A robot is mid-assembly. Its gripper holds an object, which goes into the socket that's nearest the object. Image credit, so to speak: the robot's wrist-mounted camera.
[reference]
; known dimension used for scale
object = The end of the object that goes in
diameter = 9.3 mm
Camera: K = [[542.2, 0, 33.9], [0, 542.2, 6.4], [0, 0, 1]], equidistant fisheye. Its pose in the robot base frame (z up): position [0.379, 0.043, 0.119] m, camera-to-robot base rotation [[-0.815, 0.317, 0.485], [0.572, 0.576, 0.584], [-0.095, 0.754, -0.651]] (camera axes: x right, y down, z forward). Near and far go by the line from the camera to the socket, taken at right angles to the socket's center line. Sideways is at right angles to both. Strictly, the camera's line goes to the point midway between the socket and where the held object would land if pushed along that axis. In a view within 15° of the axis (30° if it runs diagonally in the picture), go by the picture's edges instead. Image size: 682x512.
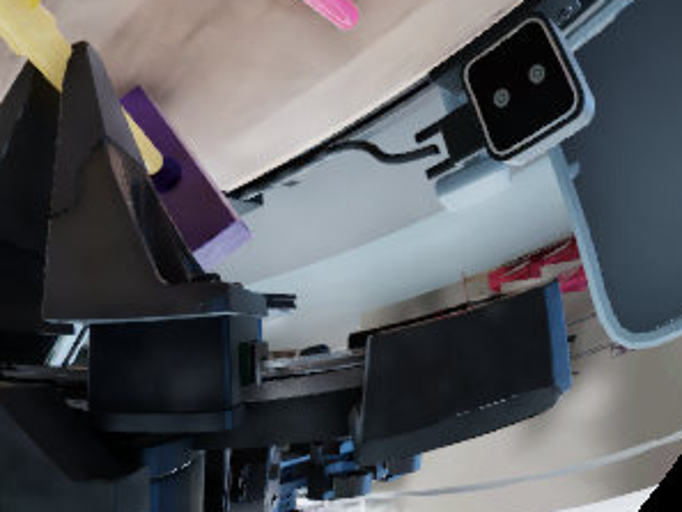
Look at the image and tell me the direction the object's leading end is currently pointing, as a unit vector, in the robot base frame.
[0.09, 1.00, -0.03]
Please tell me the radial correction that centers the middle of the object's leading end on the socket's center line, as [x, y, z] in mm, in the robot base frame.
[-1.8, 0.0, 2.3]
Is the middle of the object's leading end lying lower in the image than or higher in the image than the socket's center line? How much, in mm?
Higher, 0.2 mm
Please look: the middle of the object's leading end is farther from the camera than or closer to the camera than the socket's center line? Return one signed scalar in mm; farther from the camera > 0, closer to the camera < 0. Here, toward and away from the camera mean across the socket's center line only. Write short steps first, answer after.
Leading end at [151, 163], socket at [163, 174]
Gap along the axis ≈ 6.2 mm
Pushed straight in, it lands at [158, 169]
Its miss has a component of 6.8 px farther from the camera
Scale that way ≈ 2.32 px/mm
Offset = 6.8 / 2.32 = 2.9 mm
Final answer: 2.9
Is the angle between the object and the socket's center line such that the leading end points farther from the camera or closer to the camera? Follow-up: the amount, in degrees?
Farther, 5 deg
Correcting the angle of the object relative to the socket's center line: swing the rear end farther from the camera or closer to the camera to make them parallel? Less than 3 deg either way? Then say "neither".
Farther
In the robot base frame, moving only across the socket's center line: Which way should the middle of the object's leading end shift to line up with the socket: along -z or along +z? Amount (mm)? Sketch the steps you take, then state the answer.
Move down in the image ≈ 0.2 mm, along [0.75, 0.00, 0.67]
Move farther from the camera ≈ -2.9 mm, along [0.67, 0.00, -0.75]
z: 0.2 × 0.67 + -2.9 × -0.75 = 2.3 mm
Final answer: +z, 2.3 mm
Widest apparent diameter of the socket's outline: 39 px
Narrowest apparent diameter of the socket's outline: 32 px
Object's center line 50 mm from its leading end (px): [91, 98]
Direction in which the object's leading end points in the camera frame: [0.50, 0.58, 0.64]
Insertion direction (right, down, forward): [0.57, 0.58, 0.58]
